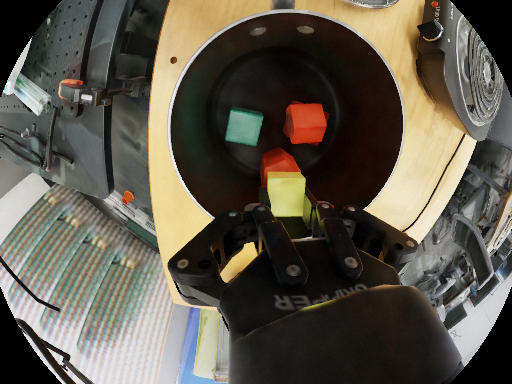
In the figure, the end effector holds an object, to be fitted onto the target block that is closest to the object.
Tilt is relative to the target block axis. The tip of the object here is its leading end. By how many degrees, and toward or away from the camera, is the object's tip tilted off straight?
16 degrees, away from the camera.

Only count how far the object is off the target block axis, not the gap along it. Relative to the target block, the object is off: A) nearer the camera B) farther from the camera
B

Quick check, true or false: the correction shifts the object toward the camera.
True
